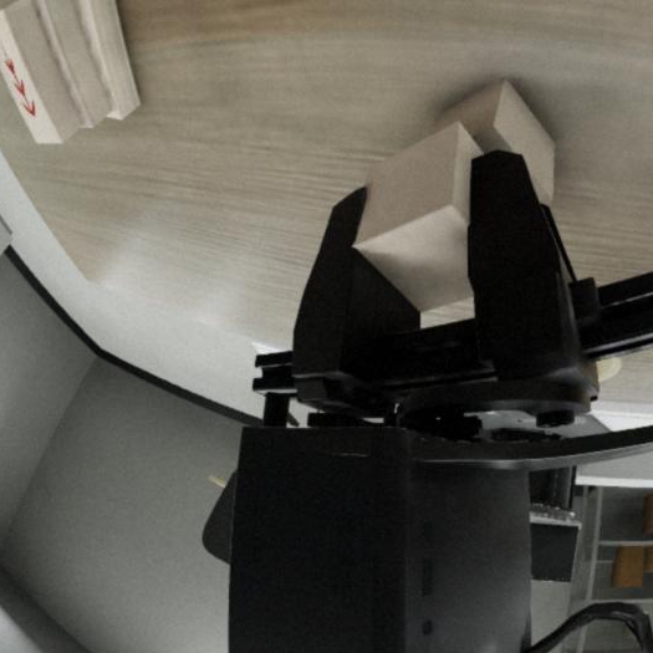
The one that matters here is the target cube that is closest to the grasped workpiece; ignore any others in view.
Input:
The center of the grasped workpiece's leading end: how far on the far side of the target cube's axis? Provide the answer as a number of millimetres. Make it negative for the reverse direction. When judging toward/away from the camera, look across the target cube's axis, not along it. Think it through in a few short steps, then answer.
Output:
Leading end at [443, 181], target cube at [482, 186]
Gap along the axis ≈ 4.9 mm
Pushed straight on, it lands at [446, 170]
Its miss has a component of 5.6 px to the near side
Scale that way ≈ 2.79 px/mm
Offset = 5.6 / 2.79 = 2.0 mm
Final answer: -2.0

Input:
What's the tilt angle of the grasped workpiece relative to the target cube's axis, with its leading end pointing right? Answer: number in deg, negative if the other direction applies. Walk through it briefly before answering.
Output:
Leading end at [443, 181]
20 mm back along its center line: [436, 239]
If it were straight, that would be at [425, 236]
The difference has a component of 11.9 px right
At about 4.3 px/mm, that's 11.9 / 4.3 = 2.8 mm
Its back end leans asin(2.8 / 20) = 8° that way, so its leading end points left
Final answer: -8

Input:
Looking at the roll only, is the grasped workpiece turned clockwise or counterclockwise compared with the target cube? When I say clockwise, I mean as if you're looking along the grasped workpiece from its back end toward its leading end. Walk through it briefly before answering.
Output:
Across its leading end, its midline runs from [401, 201] to [489, 160]
Matched to the target cube, that would run from [404, 204] to [486, 156]
So it's rolled about 6° clockwise
Final answer: Clockwise

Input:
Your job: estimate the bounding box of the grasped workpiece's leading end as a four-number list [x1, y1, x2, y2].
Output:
[368, 119, 516, 231]

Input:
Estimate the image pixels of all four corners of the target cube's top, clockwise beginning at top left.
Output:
[410, 171], [493, 124], [553, 201], [472, 235]

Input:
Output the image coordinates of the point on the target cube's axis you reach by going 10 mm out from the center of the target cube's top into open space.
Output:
[476, 210]

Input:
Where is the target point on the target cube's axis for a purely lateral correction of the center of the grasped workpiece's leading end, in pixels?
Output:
[479, 197]
